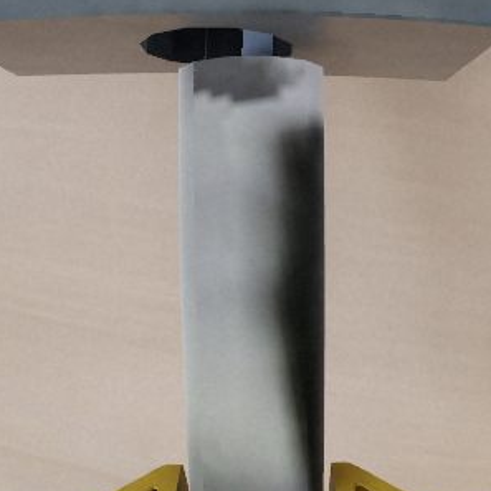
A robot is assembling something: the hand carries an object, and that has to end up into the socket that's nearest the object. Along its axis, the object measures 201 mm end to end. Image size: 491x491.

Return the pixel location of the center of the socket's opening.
[217, 48]
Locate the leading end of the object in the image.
[251, 69]
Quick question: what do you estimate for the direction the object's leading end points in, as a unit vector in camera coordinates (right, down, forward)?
[0.01, -1.00, -0.04]
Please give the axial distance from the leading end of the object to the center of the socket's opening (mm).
4.1 mm
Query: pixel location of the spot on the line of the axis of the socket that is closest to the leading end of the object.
[216, 69]
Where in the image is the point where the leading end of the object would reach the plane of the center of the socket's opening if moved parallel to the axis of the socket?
[251, 48]
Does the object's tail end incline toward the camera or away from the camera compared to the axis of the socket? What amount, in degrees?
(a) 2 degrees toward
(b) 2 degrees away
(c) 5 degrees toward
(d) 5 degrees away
b
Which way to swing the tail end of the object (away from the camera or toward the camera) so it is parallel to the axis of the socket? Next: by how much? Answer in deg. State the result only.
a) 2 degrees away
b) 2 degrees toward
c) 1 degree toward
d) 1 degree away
b
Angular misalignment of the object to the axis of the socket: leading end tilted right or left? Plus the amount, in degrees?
left, 1 degree
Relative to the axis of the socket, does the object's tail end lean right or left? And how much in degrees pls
right, 1 degree
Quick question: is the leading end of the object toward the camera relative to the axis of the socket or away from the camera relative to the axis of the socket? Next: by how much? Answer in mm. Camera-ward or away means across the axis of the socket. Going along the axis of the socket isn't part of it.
toward, 0.8 mm
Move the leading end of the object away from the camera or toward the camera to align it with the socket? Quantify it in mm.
away, 0.8 mm
